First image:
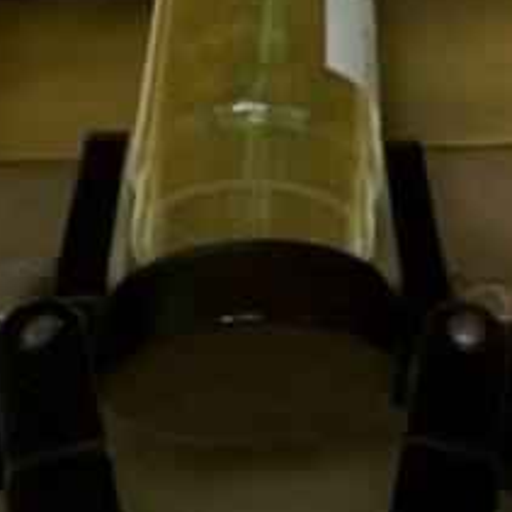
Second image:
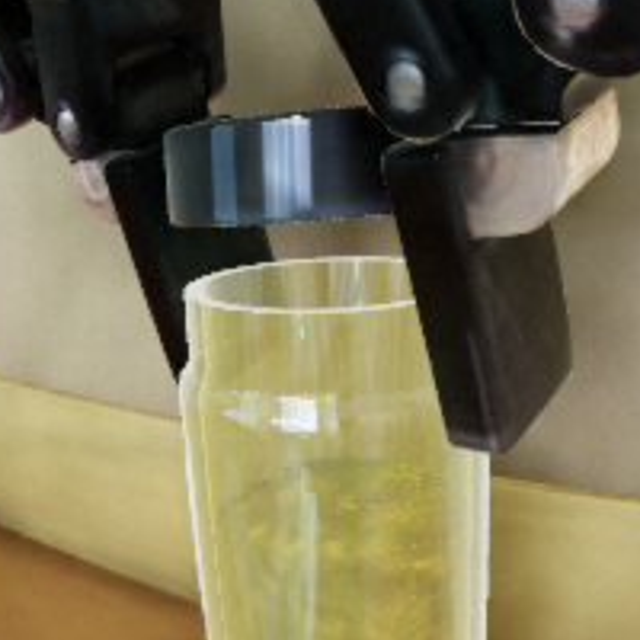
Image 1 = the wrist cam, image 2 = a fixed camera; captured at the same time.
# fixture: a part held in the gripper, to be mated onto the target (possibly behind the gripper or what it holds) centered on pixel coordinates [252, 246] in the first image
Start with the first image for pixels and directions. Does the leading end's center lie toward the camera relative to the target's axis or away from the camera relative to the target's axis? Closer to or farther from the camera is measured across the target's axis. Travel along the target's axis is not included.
away
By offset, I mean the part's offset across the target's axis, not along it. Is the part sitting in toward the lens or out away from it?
out
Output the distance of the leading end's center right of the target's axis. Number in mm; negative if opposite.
0.1
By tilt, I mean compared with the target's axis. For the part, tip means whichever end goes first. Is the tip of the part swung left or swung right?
It's swung left.
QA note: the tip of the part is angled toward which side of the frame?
Left
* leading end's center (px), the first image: (250, 308)
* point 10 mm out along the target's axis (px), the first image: (249, 307)
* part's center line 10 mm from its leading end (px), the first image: (251, 374)
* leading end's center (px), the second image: (336, 209)
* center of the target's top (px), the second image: (330, 281)
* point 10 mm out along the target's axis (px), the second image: (326, 205)
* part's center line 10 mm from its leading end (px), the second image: (331, 134)
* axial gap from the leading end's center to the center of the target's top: 9.2 mm
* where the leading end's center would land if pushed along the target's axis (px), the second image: (339, 278)
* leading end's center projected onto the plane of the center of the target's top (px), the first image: (253, 253)
